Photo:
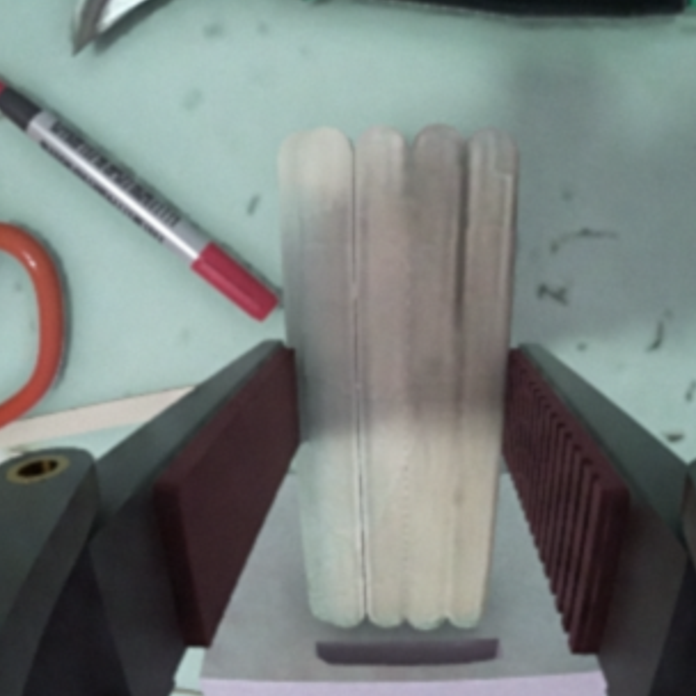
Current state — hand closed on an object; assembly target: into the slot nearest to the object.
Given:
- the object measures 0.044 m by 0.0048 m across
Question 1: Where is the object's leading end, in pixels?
[398, 623]
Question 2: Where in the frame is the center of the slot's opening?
[409, 653]
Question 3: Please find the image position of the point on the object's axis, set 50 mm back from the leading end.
[397, 445]
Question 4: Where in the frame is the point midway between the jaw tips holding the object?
[400, 395]
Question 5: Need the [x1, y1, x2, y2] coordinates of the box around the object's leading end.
[319, 615, 478, 629]
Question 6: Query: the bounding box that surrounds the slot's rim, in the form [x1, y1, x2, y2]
[314, 638, 503, 665]
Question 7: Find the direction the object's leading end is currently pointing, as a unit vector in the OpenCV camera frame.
[-0.01, 0.89, 0.46]
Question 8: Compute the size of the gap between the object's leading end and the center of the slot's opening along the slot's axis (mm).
3.2 mm
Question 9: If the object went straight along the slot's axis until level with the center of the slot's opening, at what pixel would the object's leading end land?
[398, 631]
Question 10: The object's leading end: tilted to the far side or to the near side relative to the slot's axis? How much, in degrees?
Near side, 7.0°
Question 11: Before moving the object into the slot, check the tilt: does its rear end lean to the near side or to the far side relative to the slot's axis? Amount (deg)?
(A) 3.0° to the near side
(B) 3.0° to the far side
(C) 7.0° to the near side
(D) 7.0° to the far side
D
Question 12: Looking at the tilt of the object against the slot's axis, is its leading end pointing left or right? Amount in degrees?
Right, 1.5°
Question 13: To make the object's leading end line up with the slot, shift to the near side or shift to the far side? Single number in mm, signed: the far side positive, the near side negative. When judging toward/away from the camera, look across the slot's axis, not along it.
-7.1
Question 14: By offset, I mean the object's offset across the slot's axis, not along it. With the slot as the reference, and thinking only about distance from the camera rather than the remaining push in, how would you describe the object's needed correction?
Closer to the camera
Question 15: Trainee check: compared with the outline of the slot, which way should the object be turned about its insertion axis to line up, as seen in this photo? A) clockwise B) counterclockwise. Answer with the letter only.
B
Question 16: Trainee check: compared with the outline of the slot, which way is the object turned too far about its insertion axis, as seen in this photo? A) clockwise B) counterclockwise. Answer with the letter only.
A
